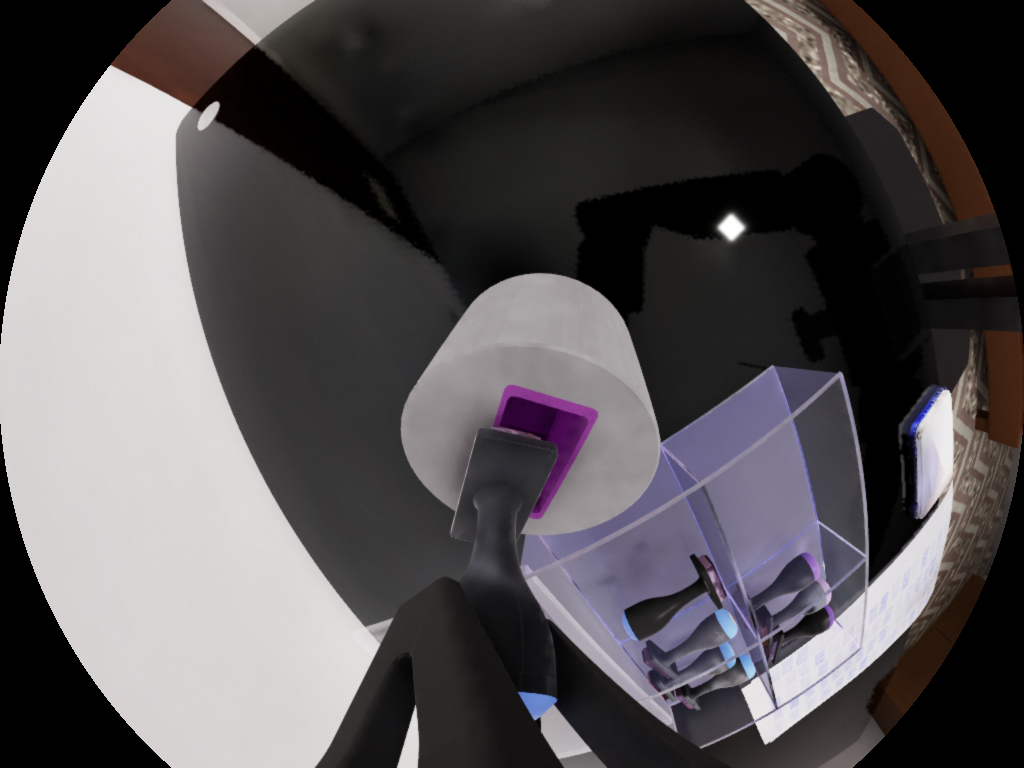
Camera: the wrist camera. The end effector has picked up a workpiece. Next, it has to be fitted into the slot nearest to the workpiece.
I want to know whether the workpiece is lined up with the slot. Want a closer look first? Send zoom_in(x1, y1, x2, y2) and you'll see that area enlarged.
zoom_in(310, 370, 690, 750)
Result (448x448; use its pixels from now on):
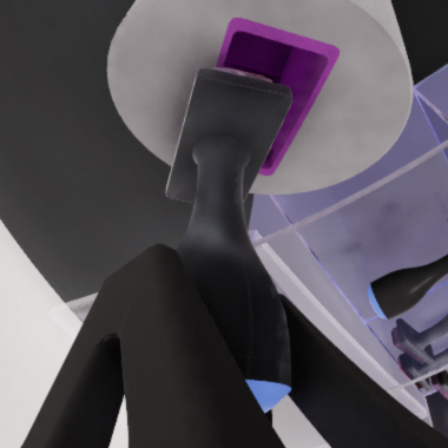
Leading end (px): (223, 127)
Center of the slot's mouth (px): (255, 110)
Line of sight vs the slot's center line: 46.4 degrees
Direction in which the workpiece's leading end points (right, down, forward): [0.01, -0.49, 0.87]
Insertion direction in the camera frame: [0.15, -0.54, 0.83]
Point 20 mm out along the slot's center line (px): (242, 186)
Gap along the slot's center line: 2.5 mm
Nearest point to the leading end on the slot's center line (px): (253, 119)
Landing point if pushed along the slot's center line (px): (225, 119)
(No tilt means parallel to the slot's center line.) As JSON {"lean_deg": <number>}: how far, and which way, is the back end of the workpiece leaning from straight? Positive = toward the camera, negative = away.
{"lean_deg": 5.1}
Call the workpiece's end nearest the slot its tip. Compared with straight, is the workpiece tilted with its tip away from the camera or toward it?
It's tilted with its tip away from the camera.
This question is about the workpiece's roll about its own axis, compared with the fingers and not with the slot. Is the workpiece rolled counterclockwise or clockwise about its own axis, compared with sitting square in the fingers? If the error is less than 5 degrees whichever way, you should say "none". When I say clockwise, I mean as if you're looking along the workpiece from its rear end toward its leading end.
Counterclockwise
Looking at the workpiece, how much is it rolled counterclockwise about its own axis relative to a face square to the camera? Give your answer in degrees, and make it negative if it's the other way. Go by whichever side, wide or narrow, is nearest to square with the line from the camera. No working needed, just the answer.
-11.7
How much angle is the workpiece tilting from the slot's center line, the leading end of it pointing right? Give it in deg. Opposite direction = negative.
-7.1
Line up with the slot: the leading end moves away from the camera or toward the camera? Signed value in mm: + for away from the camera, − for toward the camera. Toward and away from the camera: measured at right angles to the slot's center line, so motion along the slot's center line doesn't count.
-4.6
